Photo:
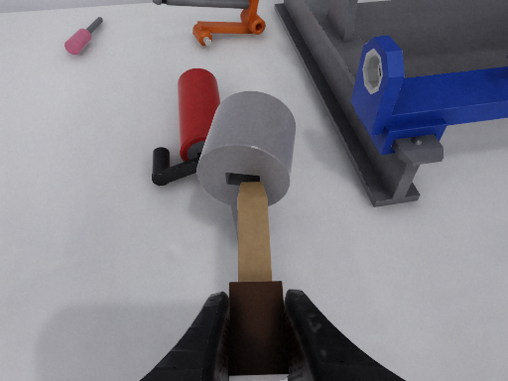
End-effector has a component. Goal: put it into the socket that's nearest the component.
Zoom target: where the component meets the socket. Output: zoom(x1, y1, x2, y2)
zoom(190, 150, 320, 280)
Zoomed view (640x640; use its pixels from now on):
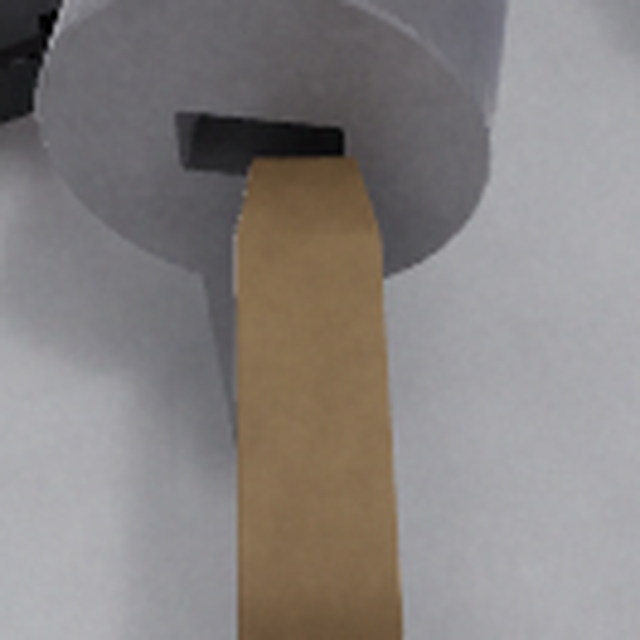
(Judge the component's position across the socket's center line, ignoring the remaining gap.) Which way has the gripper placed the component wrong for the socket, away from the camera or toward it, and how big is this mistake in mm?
Toward the camera, 1 mm.
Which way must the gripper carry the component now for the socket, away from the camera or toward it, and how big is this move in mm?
Away from the camera, 1 mm.
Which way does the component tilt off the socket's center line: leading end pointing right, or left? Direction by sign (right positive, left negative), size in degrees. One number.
-11
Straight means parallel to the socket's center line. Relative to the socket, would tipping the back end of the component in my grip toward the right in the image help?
No
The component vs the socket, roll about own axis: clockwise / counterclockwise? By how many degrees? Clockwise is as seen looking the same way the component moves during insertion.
Clockwise, 2°
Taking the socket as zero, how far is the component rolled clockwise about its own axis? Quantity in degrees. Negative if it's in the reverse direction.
2
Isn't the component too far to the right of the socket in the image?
Yes
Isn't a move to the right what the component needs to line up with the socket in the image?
No
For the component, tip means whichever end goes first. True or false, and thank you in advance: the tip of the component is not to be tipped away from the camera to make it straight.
False
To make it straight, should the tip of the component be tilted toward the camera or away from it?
The tip should be tilted 4° away from the camera.
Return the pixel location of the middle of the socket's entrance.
[260, 148]
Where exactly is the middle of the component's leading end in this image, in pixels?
[304, 162]
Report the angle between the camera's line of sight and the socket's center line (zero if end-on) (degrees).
49°
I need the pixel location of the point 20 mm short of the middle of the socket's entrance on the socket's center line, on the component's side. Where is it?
[219, 333]
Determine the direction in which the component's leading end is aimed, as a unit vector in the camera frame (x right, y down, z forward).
[-0.03, -0.82, 0.57]
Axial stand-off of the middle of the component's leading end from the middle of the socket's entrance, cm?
0.1 cm
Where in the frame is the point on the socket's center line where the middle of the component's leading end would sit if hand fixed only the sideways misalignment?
[258, 159]
